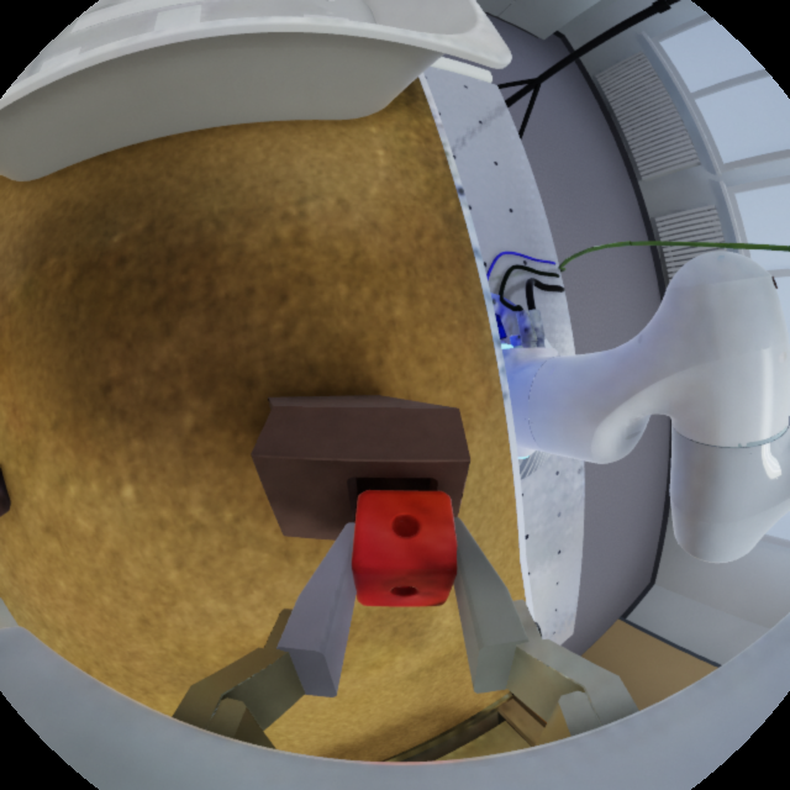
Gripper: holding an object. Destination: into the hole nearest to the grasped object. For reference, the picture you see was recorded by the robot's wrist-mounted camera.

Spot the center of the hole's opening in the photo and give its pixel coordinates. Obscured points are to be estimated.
(392, 505)

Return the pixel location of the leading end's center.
(402, 514)

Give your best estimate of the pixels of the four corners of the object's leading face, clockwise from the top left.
(359, 486), (449, 488), (438, 536), (362, 536)

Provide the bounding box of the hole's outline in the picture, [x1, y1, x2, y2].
[346, 476, 438, 528]

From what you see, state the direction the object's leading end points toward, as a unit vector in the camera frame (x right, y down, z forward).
[0.00, -0.55, 0.84]

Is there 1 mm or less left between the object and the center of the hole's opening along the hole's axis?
No

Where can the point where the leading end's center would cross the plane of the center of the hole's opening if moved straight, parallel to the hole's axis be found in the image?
(402, 505)

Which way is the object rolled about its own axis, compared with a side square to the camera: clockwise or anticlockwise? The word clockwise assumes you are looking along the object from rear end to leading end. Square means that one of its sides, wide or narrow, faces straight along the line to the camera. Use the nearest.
Clockwise

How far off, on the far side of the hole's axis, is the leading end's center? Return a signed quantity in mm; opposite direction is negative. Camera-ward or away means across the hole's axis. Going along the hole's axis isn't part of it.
-0.2

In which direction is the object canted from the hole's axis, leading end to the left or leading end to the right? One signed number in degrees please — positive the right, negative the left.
-1

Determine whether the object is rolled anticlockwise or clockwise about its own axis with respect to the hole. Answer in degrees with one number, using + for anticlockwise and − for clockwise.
-1

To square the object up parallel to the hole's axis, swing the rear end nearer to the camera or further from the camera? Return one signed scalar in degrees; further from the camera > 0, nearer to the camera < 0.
+1

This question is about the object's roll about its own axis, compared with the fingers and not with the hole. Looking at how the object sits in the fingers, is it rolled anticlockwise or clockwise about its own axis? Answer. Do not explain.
Clockwise

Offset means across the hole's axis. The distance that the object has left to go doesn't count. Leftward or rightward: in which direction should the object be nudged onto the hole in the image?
Leftward

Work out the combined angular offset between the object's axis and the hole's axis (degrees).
1
